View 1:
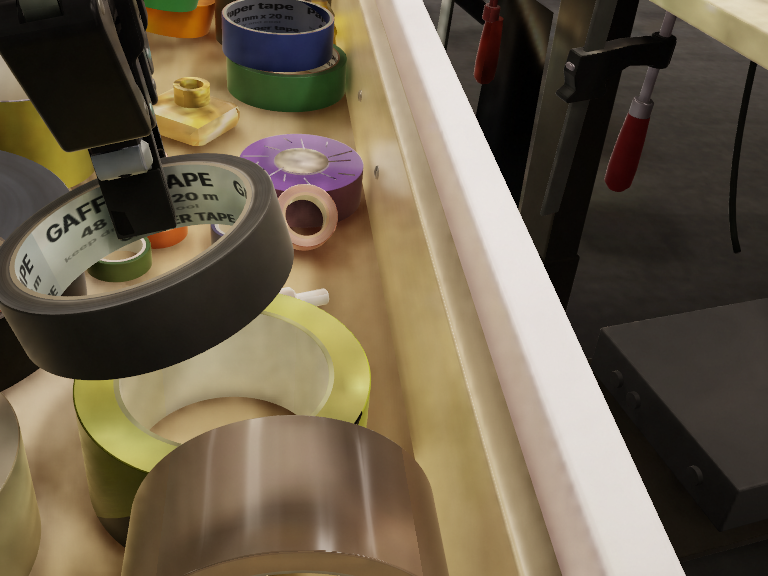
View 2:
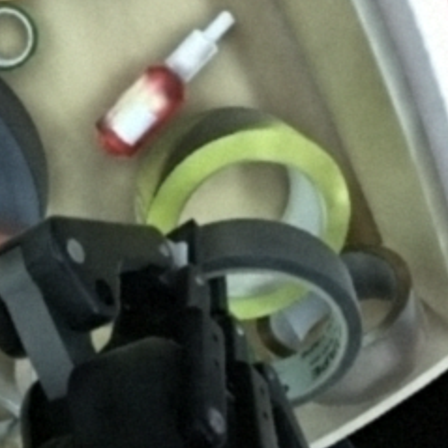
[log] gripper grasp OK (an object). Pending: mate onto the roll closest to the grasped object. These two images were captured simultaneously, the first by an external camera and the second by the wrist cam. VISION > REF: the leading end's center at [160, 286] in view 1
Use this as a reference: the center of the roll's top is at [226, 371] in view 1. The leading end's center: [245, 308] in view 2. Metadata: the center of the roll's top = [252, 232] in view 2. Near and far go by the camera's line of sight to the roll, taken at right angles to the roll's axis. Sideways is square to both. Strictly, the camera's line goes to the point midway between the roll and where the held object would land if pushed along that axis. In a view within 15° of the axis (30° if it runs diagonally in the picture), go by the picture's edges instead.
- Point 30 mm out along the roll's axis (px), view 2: [271, 261]
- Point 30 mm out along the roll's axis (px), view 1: [223, 307]
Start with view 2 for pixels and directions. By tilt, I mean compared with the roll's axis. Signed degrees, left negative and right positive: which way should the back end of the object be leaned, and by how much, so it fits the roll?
+16°
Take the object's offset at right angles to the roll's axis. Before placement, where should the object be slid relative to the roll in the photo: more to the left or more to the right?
It should be slid more to the right.
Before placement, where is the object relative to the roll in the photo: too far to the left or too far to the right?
It's too far to the left.
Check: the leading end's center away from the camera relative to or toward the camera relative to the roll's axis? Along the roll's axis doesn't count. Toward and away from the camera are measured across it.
Away
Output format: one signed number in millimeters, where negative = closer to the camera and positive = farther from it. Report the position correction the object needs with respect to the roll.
-5.8
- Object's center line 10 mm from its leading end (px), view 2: [245, 323]
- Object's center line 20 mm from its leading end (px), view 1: [137, 236]
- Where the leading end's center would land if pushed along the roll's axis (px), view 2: [222, 260]
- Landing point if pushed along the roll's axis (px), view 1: [169, 382]
